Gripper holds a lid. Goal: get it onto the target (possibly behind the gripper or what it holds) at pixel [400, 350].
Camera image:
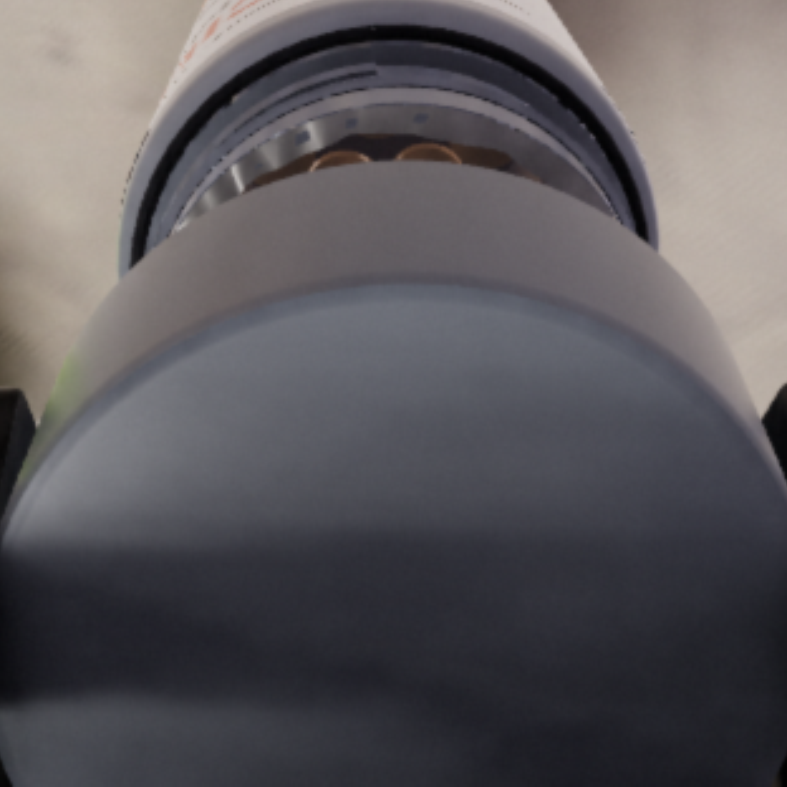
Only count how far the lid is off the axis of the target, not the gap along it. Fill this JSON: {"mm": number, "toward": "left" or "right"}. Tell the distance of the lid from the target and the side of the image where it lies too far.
{"mm": 0.7, "toward": "left"}
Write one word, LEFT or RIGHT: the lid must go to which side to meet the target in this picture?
RIGHT
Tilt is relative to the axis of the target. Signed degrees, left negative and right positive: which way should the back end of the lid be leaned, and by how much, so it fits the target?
+2°
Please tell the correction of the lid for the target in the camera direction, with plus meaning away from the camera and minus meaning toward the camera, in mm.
-2.0 mm
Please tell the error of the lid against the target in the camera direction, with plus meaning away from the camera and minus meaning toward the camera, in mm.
+2.0 mm
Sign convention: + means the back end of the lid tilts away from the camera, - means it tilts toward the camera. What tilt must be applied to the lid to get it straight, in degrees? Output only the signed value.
-4
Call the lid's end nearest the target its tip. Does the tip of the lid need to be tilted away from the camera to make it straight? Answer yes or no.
yes
